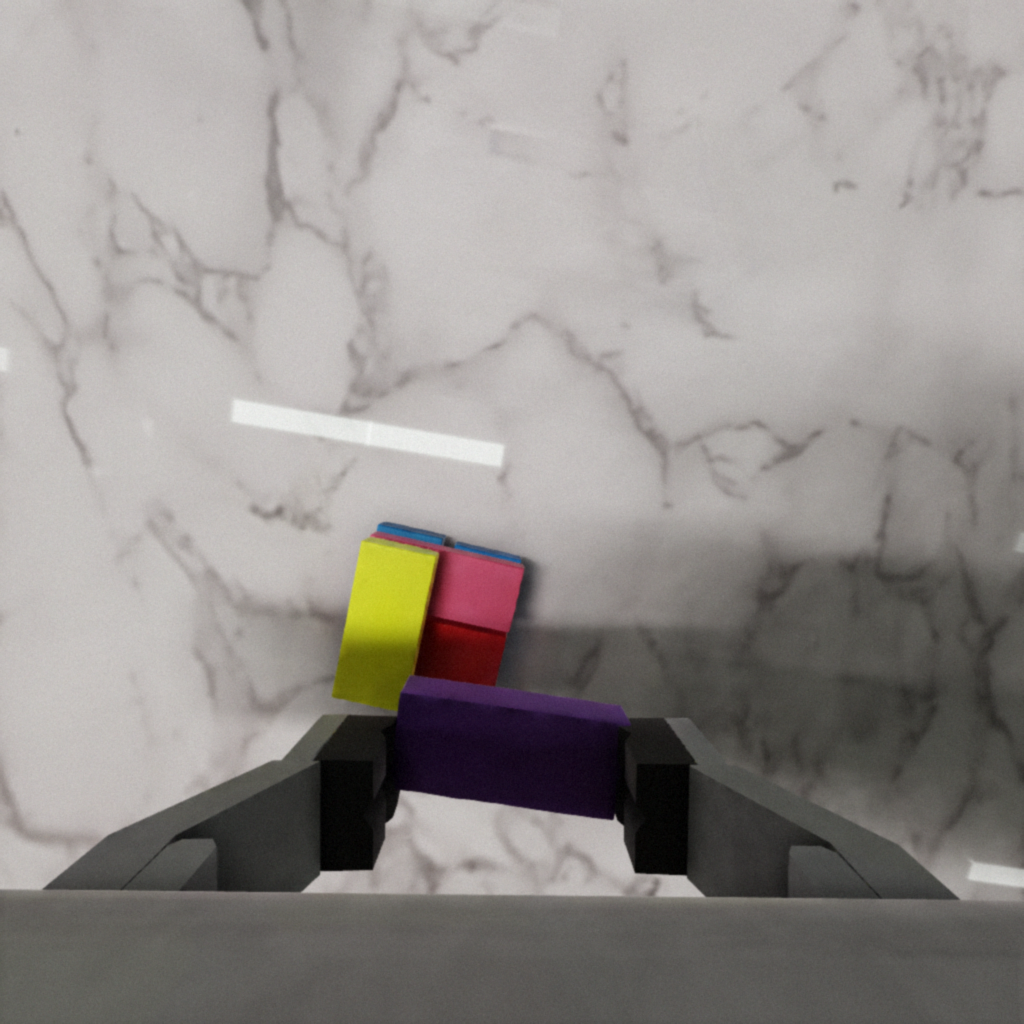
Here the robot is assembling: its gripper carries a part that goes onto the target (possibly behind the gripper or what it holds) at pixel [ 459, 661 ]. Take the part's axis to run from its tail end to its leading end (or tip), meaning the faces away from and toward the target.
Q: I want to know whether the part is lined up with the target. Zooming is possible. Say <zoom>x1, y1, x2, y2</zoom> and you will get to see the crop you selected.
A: <zoom>320, 570, 640, 890</zoom>
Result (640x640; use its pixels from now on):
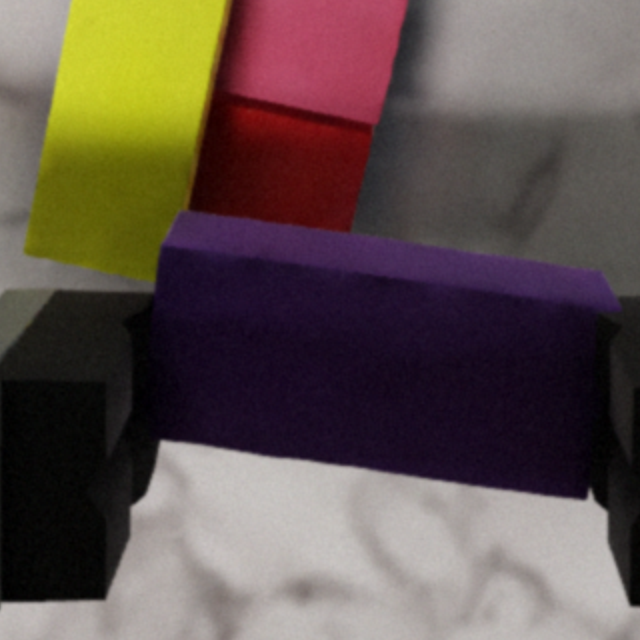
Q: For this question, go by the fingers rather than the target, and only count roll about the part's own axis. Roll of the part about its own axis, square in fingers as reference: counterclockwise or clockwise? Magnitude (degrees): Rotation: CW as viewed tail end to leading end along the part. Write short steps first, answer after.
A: Across its leading end, its midline runs from (164, 298) to (588, 358)
Square in the fingers, that would run from (163, 326) to (591, 330)
So it's rolled about 8° clockwise
=> 8 degrees clockwise
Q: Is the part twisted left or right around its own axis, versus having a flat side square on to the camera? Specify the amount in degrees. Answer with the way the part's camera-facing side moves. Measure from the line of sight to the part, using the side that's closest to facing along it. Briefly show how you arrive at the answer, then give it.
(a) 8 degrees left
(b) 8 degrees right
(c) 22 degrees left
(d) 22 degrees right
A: Across its leading end, its midline runs from (164, 298) to (588, 358)
Square to the camera, that would run from (163, 327) to (591, 330)
So it's rolled about 8° right
=> b
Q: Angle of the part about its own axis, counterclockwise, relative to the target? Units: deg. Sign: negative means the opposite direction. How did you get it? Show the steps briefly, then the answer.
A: Across its leading end, its midline runs from (164, 298) to (588, 358)
Matched to the target, that would run from (167, 283) to (584, 373)
So it's rolled about 4° counterclockwise
=> +4
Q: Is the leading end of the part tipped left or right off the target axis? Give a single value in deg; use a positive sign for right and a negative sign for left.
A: +1
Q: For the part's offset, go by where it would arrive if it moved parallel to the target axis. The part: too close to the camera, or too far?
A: Too close
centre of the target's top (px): (278, 183)
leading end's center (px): (377, 328)
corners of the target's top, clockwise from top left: (210, 98), (375, 134), (344, 266), (181, 232)
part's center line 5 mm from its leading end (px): (377, 361)
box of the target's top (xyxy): [181, 98, 375, 266]
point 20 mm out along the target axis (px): (258, 263)
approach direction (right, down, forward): [-0.01, -0.10, 0.99]
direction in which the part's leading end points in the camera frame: [0.00, -0.10, 0.99]
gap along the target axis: 32.5 mm
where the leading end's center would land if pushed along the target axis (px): (376, 181)
